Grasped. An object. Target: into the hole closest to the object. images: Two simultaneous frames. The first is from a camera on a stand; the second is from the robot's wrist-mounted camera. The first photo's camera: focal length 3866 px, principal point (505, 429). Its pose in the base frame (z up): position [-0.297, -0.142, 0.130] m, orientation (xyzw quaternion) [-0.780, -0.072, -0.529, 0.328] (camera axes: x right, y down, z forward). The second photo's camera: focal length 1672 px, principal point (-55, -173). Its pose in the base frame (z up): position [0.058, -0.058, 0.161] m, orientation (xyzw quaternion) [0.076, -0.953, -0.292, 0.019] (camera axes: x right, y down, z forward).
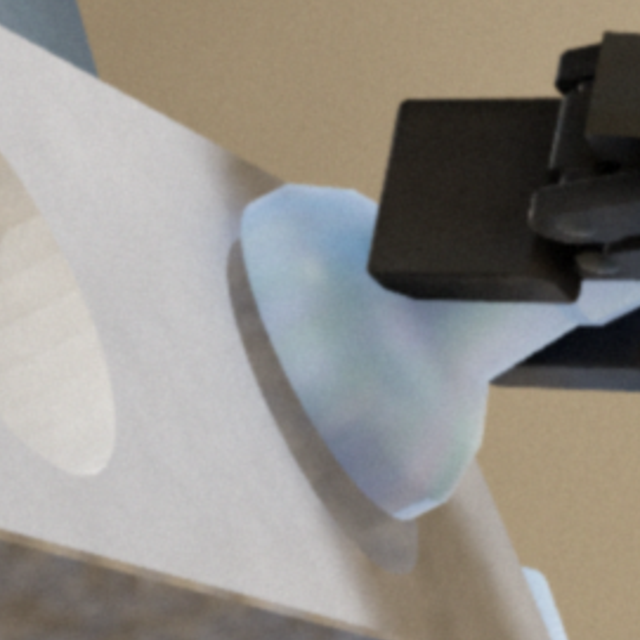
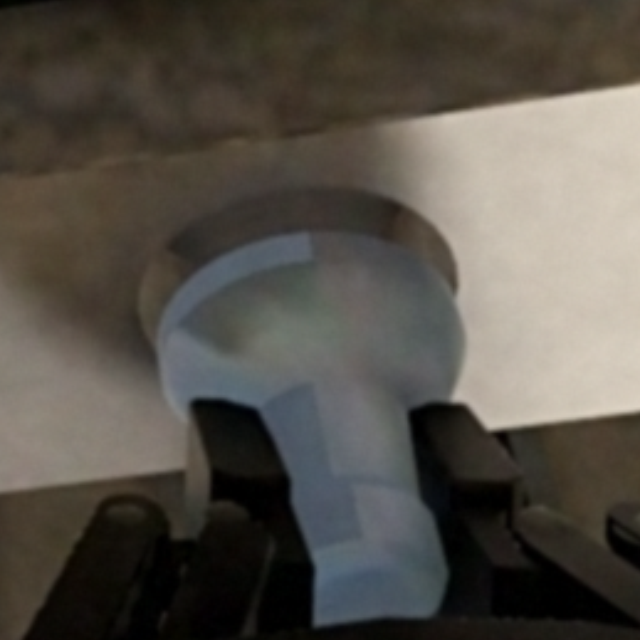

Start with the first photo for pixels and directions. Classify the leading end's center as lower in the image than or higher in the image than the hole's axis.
higher
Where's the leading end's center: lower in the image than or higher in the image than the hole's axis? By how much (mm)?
higher, 3.7 mm
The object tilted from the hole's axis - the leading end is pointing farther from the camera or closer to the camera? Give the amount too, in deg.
farther, 0.3°
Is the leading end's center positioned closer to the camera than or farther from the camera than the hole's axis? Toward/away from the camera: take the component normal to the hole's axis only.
farther
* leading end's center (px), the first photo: (332, 359)
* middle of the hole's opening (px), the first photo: (324, 405)
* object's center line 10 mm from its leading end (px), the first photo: (419, 315)
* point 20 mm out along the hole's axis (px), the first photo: (499, 316)
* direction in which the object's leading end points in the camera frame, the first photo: [-0.87, 0.43, 0.23]
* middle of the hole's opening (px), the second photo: (297, 297)
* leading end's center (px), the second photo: (307, 336)
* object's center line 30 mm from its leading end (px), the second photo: (358, 572)
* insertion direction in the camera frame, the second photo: [0.01, -0.56, 0.83]
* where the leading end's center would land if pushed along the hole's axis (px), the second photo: (303, 317)
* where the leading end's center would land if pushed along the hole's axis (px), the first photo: (309, 371)
